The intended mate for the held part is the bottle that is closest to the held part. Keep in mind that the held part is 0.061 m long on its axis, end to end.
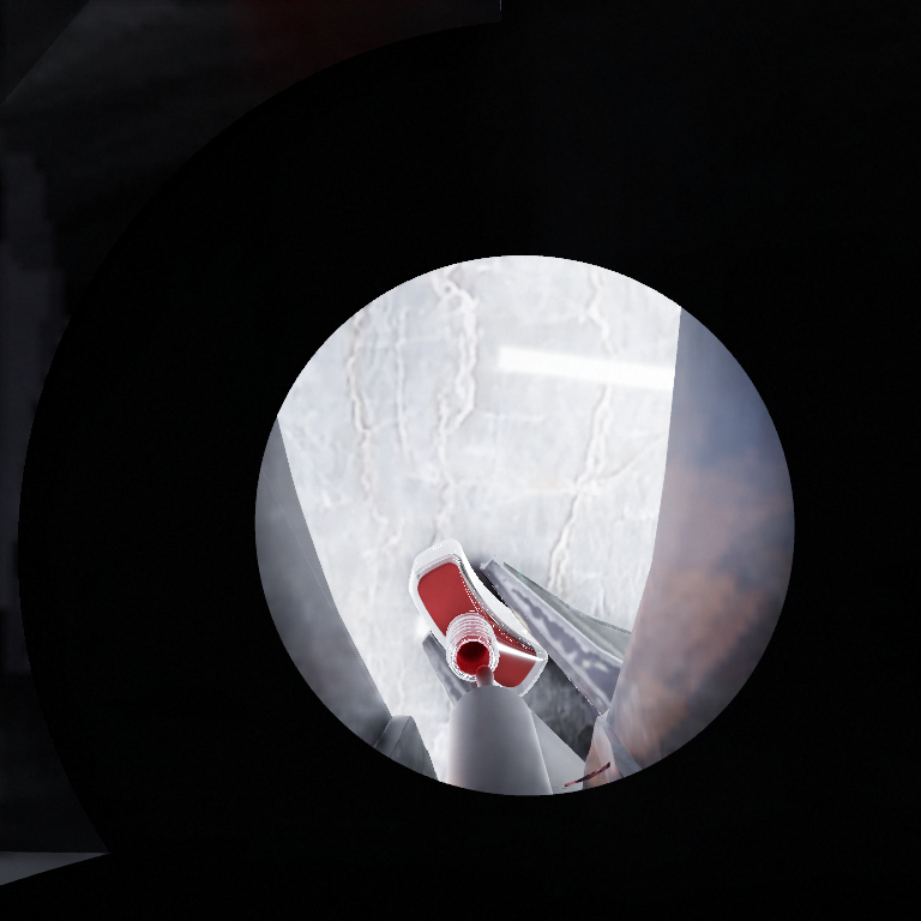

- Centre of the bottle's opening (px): (473,658)
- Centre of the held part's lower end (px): (484,672)
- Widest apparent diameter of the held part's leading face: 18 px
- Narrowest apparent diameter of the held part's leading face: 17 px
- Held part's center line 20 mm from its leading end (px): (488,713)
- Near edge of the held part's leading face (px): (483,663)
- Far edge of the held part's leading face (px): (484,681)
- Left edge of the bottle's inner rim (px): (456,659)
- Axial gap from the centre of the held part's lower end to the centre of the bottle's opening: 1.2 mm
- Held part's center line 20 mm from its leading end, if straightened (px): (488,717)
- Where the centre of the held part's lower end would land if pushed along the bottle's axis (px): (483,670)
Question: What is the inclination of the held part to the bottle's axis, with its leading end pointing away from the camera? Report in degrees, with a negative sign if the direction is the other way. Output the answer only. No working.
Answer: 2
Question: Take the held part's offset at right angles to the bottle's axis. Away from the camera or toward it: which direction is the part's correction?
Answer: Toward the camera.
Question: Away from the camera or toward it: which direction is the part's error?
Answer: Away from the camera.
